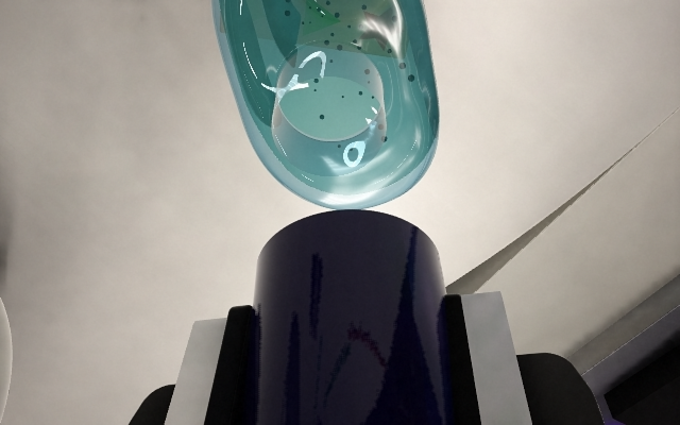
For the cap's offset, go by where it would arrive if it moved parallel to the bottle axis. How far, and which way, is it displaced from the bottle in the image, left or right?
3 mm right

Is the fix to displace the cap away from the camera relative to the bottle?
No

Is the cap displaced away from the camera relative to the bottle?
Yes

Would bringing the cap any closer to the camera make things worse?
No

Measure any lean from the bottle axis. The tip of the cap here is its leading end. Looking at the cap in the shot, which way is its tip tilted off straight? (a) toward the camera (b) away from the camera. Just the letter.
a

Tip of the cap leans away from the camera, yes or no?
No

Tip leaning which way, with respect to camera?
Toward the camera.
